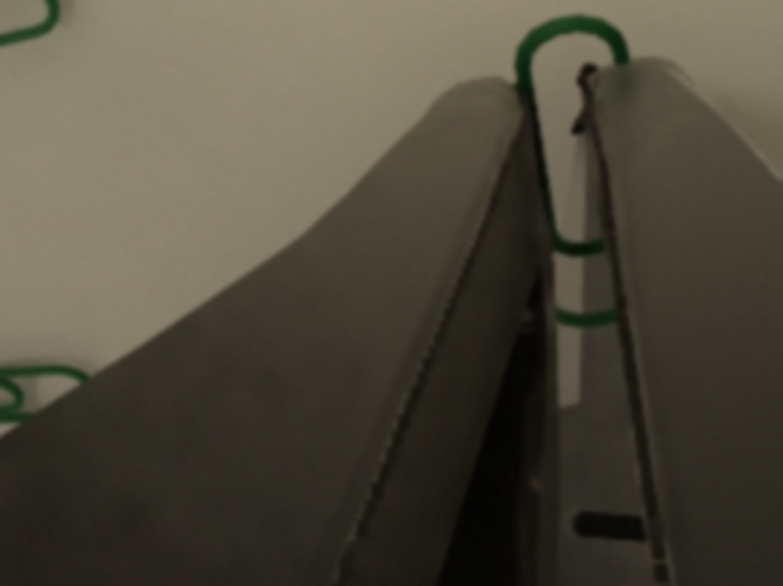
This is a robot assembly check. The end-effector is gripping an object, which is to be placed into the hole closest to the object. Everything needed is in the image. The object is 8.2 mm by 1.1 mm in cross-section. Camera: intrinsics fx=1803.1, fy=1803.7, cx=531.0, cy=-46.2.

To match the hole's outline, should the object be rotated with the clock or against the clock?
with
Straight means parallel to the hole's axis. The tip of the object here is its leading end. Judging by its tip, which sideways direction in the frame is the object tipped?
Right
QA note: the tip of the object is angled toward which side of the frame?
Right
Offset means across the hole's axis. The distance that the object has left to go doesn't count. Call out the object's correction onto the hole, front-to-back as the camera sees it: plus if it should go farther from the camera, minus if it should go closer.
-6.3 mm
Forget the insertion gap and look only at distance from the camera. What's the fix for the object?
Move it toward the camera.
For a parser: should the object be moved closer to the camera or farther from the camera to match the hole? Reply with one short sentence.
It should be moved closer to the camera.
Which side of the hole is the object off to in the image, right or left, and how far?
Left, 5.9 mm
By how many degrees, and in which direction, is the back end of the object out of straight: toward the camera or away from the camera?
12°, toward the camera
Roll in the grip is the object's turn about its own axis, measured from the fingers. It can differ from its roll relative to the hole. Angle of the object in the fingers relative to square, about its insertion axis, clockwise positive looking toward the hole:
-6°
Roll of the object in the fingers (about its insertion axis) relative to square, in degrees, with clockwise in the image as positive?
-6°
